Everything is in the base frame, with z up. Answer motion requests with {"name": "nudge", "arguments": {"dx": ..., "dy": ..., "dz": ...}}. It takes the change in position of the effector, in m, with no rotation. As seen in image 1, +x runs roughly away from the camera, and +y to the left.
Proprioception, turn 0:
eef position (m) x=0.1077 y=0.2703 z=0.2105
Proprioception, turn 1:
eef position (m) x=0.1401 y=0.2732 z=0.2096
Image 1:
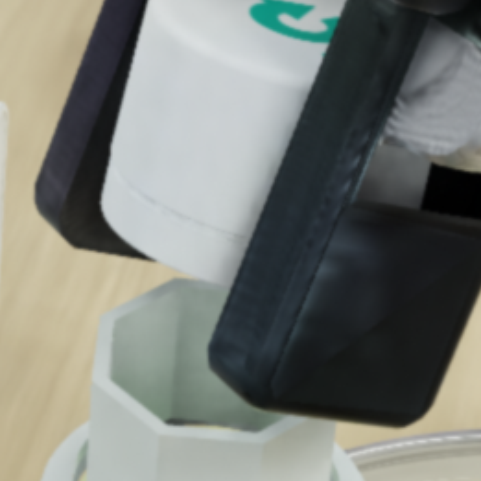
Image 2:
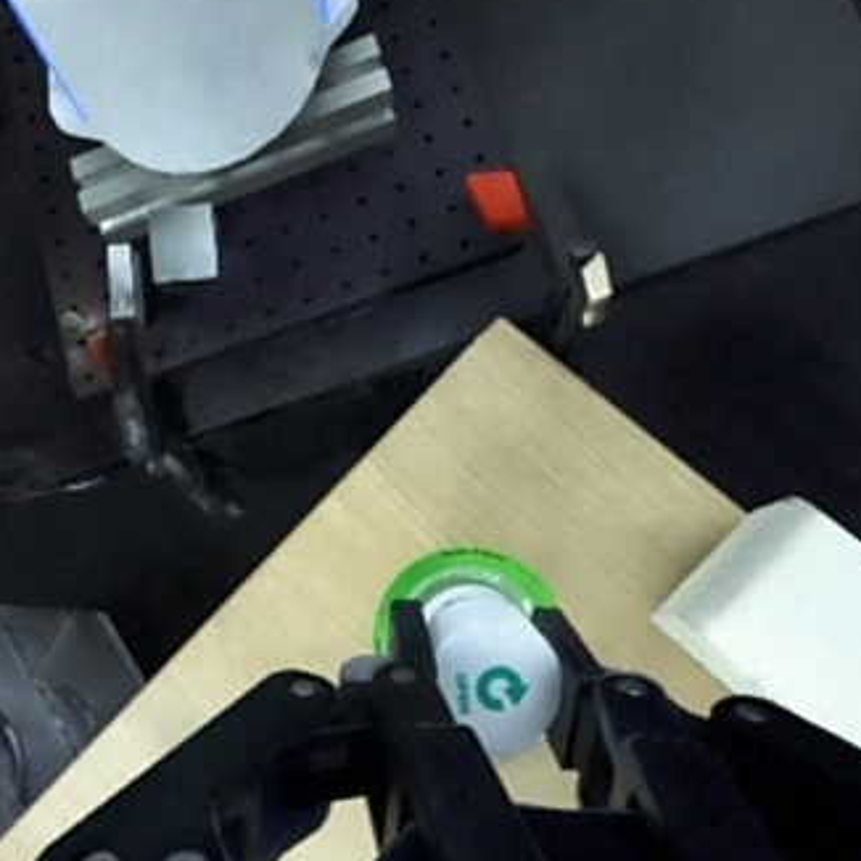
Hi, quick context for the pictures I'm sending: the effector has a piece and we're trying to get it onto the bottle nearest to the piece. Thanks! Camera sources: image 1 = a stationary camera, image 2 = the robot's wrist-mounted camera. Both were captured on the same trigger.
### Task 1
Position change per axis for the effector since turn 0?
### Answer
x=0.0324 y=0.0029 z=-0.0009
